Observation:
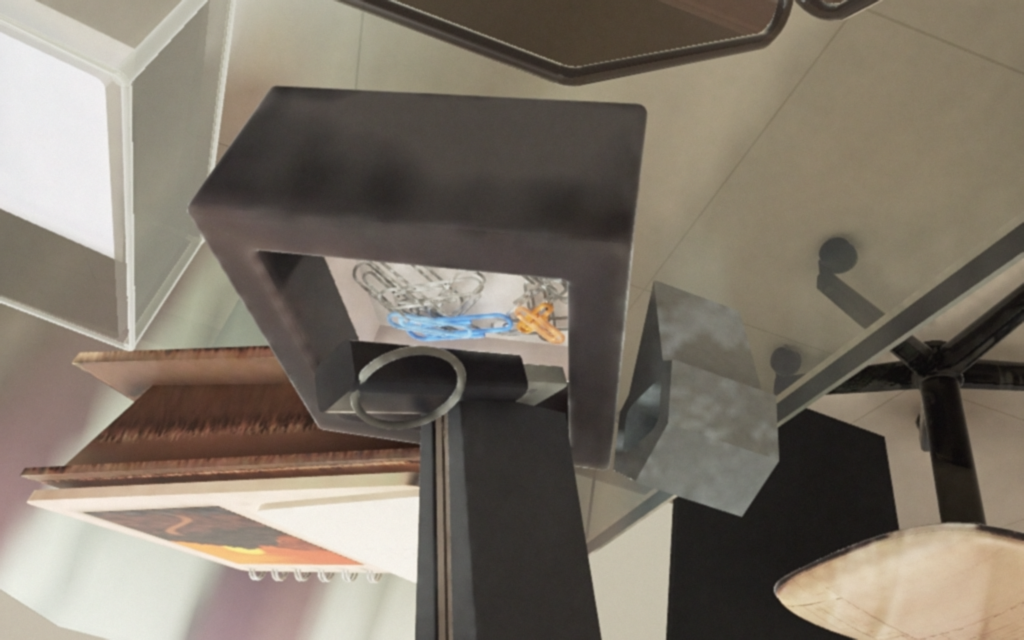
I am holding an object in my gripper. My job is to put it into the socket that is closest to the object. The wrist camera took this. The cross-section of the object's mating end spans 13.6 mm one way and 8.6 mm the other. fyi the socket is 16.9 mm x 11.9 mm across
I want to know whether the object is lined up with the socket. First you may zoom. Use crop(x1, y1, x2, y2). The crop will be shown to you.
crop(310, 140, 740, 570)
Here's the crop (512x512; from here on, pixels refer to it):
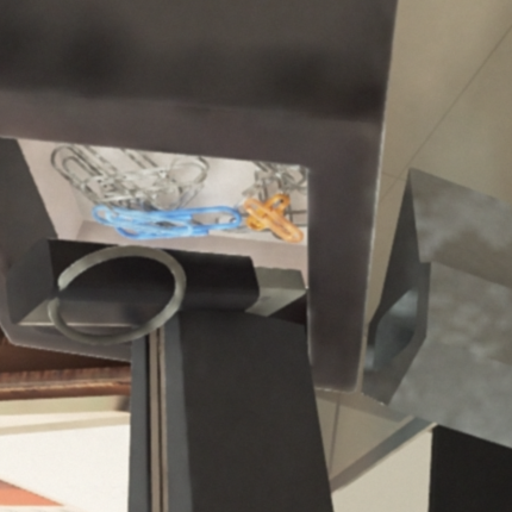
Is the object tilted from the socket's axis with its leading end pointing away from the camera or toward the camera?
away
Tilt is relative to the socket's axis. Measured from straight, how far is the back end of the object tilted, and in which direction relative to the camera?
32°, toward the camera
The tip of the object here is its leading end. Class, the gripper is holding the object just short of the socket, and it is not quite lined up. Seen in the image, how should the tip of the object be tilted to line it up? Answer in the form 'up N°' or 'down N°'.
down 11°
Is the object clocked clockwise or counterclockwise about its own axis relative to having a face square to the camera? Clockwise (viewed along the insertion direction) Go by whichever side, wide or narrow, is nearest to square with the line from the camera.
counterclockwise
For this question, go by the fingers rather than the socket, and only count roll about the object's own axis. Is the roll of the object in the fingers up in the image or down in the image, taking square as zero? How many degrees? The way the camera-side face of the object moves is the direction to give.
up, 2°
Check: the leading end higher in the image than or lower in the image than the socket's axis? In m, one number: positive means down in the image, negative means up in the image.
+0.0004
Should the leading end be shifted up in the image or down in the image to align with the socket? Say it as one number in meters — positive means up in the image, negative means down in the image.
+0.0004
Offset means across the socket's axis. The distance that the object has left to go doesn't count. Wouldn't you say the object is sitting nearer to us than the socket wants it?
Yes
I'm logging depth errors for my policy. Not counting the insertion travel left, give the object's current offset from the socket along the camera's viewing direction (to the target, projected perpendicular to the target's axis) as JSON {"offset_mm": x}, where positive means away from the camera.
{"offset_mm": -2.7}
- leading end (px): (281, 294)
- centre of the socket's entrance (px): (394, 330)
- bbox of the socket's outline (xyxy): [371, 280, 418, 376]
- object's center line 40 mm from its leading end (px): (74, 283)
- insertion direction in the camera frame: [0.94, 0.33, 0.13]
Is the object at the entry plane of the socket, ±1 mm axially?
no
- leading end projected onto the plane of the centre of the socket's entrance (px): (399, 333)
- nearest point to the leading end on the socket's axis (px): (279, 291)
